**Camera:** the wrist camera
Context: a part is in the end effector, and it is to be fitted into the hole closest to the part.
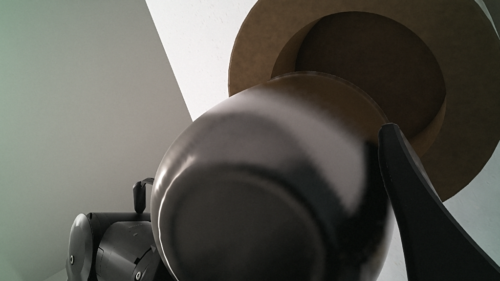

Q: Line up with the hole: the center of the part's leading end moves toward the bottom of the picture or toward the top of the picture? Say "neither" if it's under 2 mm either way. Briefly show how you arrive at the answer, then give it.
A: Leading end at [308, 155], hole at [350, 101]
Gap along the axis ≈ 23.7 mm
Pushed straight in, it lands at [324, 134]
Its miss has a component of 36.5 px toward the bottom of the picture
Scale that way ≈ 2.11 px/mm
Offset = 36.5 / 2.11 = 17.3 mm
Answer: Up

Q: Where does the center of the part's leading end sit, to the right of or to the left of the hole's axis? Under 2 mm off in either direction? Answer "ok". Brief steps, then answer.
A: Leading end at [308, 155], hole at [350, 101]
Gap along the axis ≈ 23.7 mm
Pushed straight in, it lands at [324, 134]
Its miss has a component of 23.8 px to the left
Scale that way ≈ 2.25 px/mm
Offset = 23.8 / 2.25 = 10.6 mm
Answer: Left

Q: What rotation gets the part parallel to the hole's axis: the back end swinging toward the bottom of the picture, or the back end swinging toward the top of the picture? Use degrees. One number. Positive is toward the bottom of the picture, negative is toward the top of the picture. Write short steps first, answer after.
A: Leading end at [308, 155]
50 mm back along its center line: [270, 210]
If it were straight, that would be at [263, 219]
The difference has a component of 9.5 px toward the top of the picture
At about 2.68 px/mm, that's 9.5 / 2.68 = 3.5 mm
Its back end leans asin(3.5 / 50) = 4° that way, so its leading end points toward the bottom of the picture
Answer: 4

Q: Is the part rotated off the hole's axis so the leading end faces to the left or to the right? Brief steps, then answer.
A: Leading end at [308, 155]
50 mm back along its center line: [270, 210]
If it were straight, that would be at [263, 219]
The difference has a component of 6.9 px to the right
At about 3.05 px/mm, that's 6.9 / 3.05 = 2.3 mm
Its back end leans asin(2.3 / 50) = 3° that way, so its leading end points to the left
Answer: Left
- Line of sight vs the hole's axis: 21°
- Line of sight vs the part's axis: 25°
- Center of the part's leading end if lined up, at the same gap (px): [337, 120]
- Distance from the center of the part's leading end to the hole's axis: 20.3 mm
